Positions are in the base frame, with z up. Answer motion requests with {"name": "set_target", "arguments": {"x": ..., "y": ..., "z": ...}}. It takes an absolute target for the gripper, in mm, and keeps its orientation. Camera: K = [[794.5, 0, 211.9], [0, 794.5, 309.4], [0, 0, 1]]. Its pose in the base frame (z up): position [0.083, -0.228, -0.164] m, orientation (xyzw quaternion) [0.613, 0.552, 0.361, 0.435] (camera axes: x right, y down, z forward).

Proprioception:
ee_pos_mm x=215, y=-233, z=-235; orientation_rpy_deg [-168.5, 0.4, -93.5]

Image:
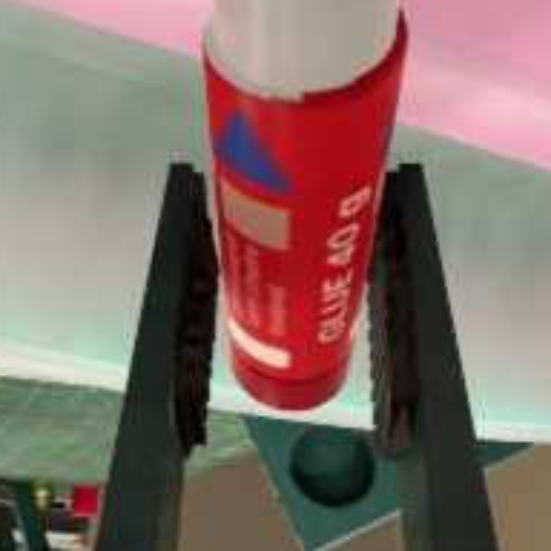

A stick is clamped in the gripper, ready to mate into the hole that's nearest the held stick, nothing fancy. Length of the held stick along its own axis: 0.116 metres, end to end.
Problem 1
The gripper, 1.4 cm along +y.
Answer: {"name": "set_target", "arguments": {"x": 215, "y": -219, "z": -235}}
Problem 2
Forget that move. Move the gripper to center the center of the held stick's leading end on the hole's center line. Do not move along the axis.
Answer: {"name": "set_target", "arguments": {"x": 215, "y": -223, "z": -230}}
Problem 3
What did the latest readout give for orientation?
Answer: [-168.5, 0.4, -93.5]
